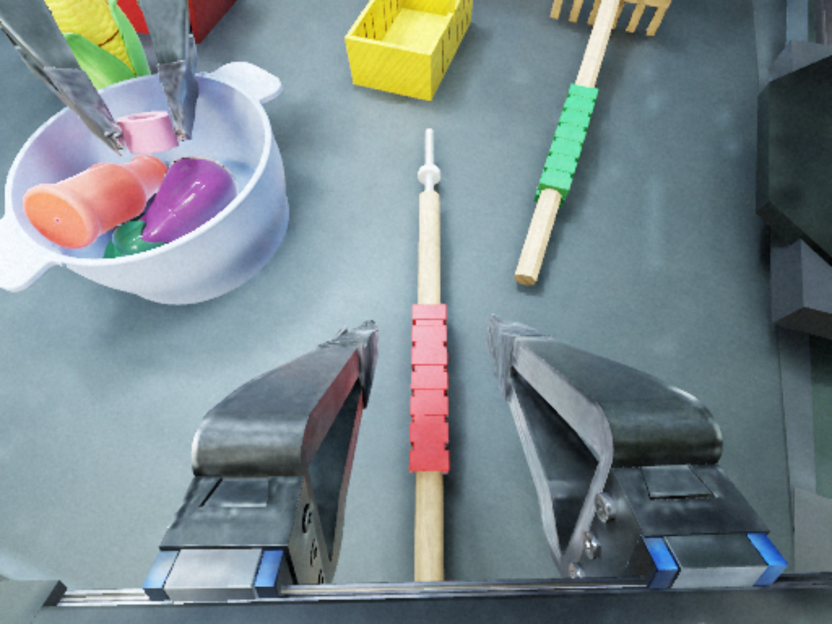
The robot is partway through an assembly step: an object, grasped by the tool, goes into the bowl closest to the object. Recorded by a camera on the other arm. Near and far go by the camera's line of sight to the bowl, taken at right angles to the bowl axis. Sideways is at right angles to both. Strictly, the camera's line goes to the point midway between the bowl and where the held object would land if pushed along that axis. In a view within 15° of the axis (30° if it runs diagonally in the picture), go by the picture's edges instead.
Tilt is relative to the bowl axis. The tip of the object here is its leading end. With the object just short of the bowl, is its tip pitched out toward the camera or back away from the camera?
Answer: Out toward the camera
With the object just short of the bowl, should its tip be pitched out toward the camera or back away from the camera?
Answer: Back away from the camera
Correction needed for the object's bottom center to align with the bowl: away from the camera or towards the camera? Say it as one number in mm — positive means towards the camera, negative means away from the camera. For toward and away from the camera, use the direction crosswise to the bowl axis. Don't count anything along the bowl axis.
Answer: -7.4
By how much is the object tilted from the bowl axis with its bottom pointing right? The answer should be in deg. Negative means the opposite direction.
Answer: -18
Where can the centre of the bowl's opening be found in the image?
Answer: x=142, y=156
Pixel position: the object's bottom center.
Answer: x=155, y=147
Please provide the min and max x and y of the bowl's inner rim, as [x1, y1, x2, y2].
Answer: [13, 74, 264, 259]
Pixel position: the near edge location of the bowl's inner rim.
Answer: x=201, y=230
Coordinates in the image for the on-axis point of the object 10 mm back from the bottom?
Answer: x=145, y=123
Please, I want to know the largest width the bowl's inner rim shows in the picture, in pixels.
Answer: 264 px
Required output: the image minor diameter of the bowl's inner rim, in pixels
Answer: 166 px
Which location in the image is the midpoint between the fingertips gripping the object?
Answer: x=152, y=140
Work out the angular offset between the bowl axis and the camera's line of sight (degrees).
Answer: 55°
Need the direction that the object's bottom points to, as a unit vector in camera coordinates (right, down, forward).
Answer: [0.05, 0.80, 0.60]
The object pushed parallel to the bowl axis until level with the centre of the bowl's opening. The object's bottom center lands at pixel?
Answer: x=162, y=157
